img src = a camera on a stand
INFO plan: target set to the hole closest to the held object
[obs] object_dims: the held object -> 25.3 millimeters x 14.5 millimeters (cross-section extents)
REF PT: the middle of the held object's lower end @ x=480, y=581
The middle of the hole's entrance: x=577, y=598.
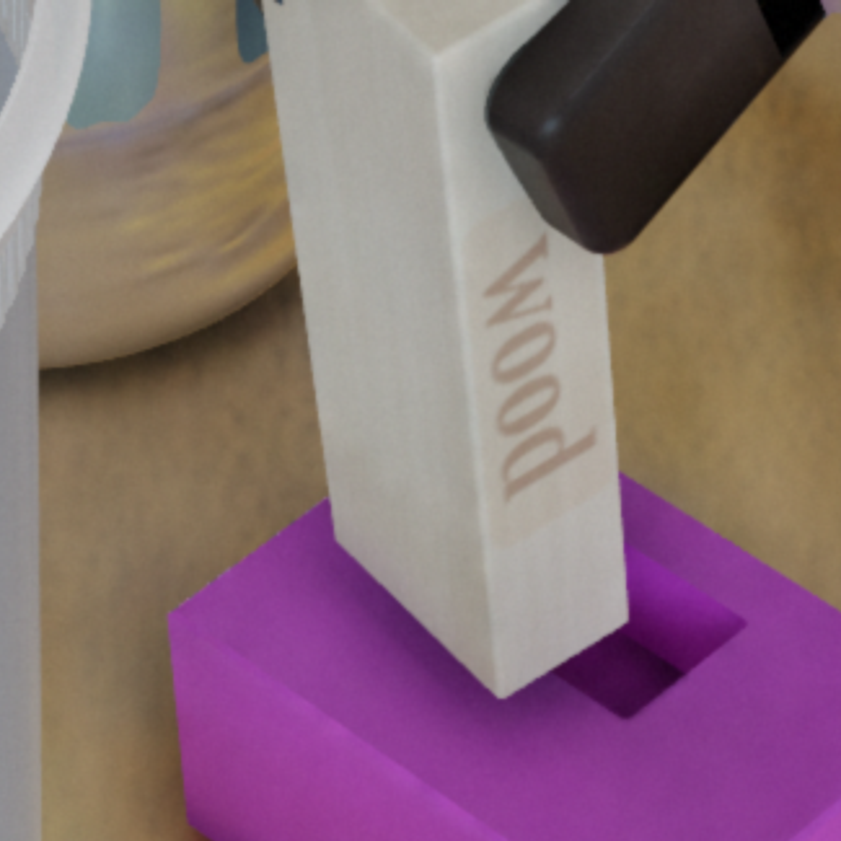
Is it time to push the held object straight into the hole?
Not yet. Tilt the held object's upper end 2.7° to the right and 3.3° away from the viewer, pivoting on its lower end. Roll it 9.7° anticlockwise, as seen from its upper end. Shift the held object 9 mm to the right and 4 mm away from the viewer. Then slide it straight in.
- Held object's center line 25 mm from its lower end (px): x=460, y=387
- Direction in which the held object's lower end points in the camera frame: [0.11, 0.60, 0.79]
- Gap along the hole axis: 7 mm
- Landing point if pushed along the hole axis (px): x=482, y=635
